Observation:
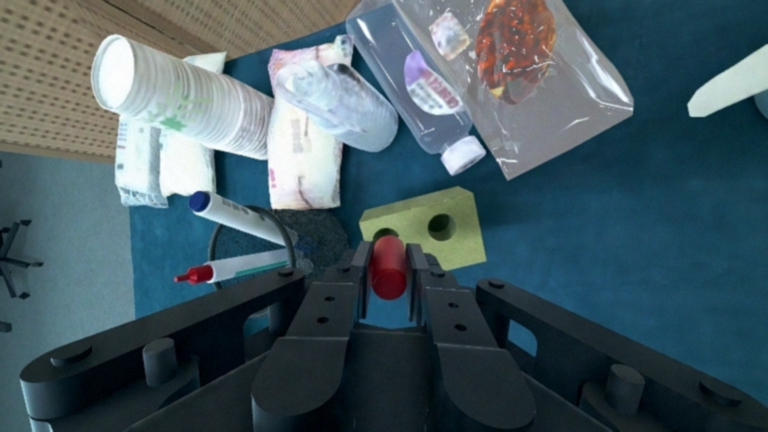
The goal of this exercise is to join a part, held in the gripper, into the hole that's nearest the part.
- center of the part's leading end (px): (389, 250)
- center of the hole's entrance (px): (386, 241)
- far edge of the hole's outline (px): (385, 254)
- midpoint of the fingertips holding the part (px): (389, 265)
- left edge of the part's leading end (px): (373, 249)
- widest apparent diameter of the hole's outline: 28 px
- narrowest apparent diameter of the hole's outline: 27 px
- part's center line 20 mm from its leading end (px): (389, 263)
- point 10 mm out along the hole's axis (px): (386, 246)
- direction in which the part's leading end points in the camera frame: [0.02, -0.20, 0.98]
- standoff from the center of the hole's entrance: 27 mm
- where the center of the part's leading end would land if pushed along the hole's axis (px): (389, 236)
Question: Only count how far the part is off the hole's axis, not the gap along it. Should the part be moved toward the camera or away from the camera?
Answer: away from the camera
